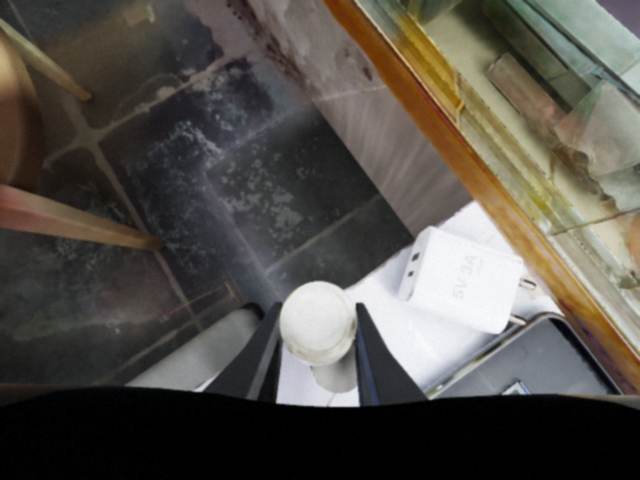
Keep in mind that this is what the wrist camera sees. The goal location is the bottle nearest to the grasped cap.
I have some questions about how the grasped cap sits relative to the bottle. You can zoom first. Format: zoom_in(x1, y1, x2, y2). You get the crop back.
zoom_in(190, 190, 420, 420)
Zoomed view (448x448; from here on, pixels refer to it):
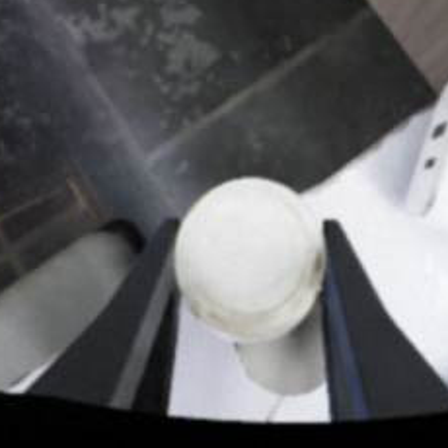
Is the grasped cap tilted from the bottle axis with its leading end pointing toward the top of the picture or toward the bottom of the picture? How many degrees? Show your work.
Leading end at (251, 265)
10 mm back along its center line: (249, 255)
If it were straight, that would be at (250, 269)
The difference has a component of 13.3 px toward the top of the picture
At about 5.01 px/mm, that's 13.3 / 5.01 = 2.7 mm
Its back end leans asin(2.7 / 10) = 16° that way, so its leading end points toward the bottom of the picture
=> Down, 16°
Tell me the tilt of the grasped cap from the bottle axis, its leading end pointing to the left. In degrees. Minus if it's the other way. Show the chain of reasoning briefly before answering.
Leading end at (251, 265)
10 mm back along its center line: (249, 255)
If it were straight, that would be at (250, 269)
The difference has a component of 0.6 px to the left
At about 4.86 px/mm, that's 0.6 / 4.86 = 0.1 mm
Its back end leans asin(0.1 / 10) = 1° that way, so its leading end points to the right
=> -1
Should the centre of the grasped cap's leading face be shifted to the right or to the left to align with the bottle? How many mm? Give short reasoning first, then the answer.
Leading end at (251, 265), bottle at (290, 337)
Gap along the axis ≈ 5.1 mm
Pushed straight on, it lands at (251, 263)
Its miss has a component of 39.0 px to the left
Scale that way ≈ 4.43 px/mm
Offset = 39.0 / 4.43 = 8.8 mm
=> Right, 8.8 mm
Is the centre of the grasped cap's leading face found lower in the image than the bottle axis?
No
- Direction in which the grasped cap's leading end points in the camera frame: [0.03, 0.43, 0.90]
